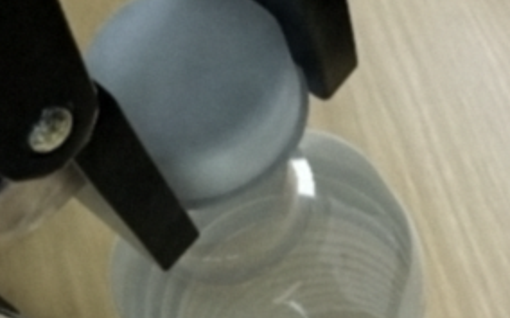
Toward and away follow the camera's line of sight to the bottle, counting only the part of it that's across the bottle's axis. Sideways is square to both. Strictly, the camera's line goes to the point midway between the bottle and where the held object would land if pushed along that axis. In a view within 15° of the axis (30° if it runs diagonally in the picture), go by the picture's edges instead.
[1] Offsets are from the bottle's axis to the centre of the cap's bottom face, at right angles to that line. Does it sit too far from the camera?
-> No.
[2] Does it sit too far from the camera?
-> No.
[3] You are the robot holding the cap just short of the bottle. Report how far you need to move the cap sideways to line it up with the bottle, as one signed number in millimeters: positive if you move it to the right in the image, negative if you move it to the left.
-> -2.9 mm
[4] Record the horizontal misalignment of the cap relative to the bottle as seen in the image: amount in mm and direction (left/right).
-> 2.9 mm right
